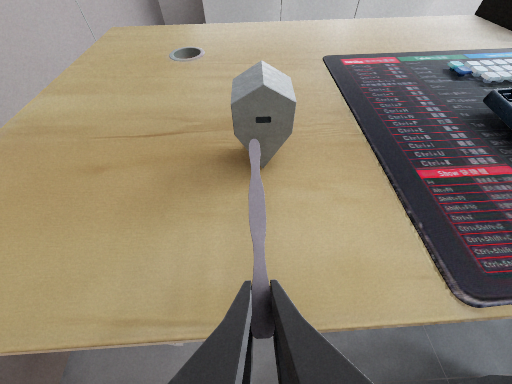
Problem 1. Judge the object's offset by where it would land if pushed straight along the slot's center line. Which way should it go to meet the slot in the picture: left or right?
Right

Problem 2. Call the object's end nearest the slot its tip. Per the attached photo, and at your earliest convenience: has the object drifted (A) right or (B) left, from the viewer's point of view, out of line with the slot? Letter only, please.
B

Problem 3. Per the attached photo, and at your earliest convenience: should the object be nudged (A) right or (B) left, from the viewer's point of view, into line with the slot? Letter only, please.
A

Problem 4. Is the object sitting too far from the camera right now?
No

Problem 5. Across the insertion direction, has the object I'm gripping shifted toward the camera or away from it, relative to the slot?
It has shifted toward the camera.

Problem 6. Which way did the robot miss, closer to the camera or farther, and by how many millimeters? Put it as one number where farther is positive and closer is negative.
-4 mm
